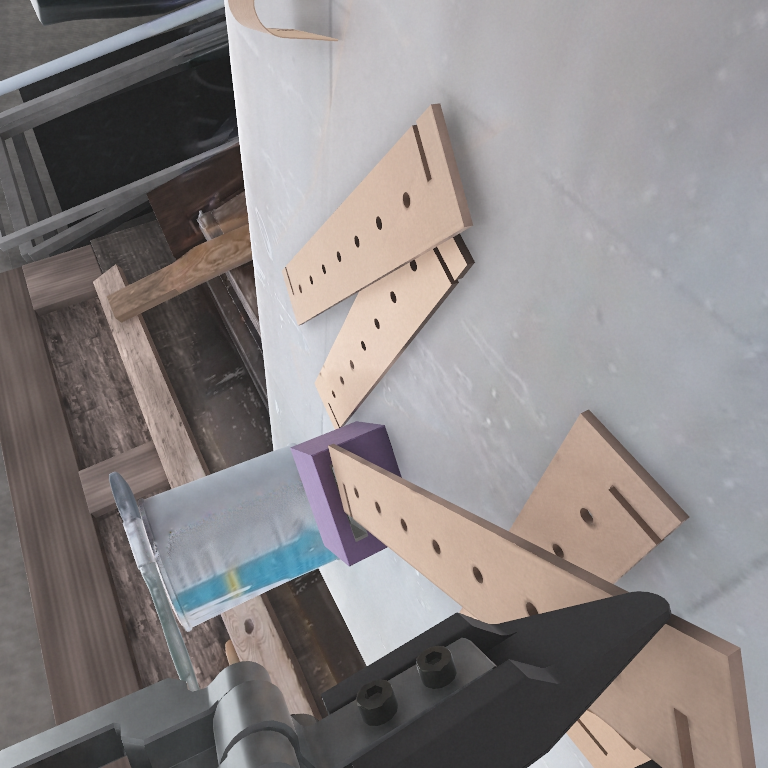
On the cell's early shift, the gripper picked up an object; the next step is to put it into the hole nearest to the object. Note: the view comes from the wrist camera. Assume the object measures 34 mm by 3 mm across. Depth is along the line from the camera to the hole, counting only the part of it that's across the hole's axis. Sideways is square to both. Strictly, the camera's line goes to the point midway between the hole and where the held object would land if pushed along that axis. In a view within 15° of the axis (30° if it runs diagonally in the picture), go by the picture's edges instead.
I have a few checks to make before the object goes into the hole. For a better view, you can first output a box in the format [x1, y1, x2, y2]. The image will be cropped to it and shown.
[260, 350, 460, 550]
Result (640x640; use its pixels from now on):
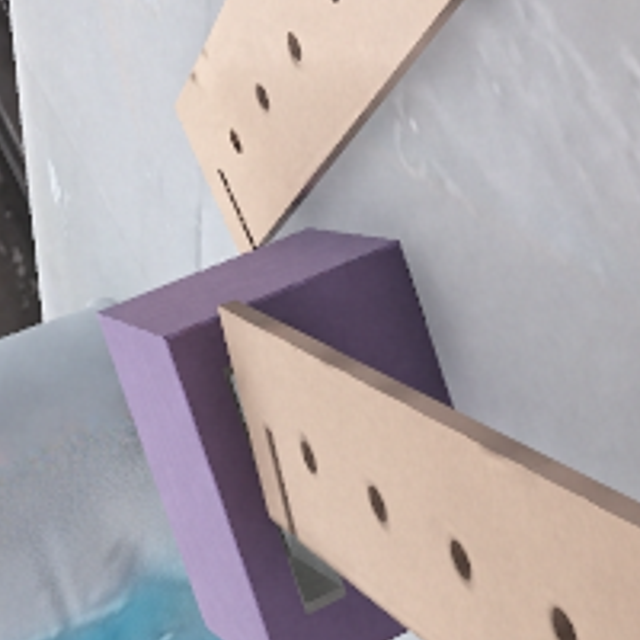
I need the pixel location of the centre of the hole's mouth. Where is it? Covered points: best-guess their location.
[285, 483]
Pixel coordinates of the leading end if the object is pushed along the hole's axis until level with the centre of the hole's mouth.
[250, 408]
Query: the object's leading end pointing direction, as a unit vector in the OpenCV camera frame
[-0.40, -0.06, 0.91]
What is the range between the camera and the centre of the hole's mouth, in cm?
28.1 cm
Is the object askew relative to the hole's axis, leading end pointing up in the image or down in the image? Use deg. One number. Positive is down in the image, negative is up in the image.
-3.7
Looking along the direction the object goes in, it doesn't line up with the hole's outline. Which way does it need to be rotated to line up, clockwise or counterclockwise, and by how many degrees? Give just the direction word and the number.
counterclockwise 3.9
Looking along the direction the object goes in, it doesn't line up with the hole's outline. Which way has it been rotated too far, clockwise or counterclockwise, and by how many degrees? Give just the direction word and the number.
clockwise 3.9
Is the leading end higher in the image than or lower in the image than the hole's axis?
higher
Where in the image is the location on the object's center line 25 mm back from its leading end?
[312, 448]
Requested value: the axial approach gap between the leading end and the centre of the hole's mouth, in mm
1
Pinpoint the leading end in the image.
[253, 409]
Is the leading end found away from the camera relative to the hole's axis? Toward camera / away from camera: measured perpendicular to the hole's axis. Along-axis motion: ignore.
no
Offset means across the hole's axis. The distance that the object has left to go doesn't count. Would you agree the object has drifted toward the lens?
Yes
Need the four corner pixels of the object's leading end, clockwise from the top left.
[217, 305], [236, 299], [287, 510], [269, 517]
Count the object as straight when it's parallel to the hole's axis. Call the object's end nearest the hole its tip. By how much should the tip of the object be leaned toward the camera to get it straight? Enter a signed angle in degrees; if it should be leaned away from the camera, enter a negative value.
-2.3°
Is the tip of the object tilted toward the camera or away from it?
toward
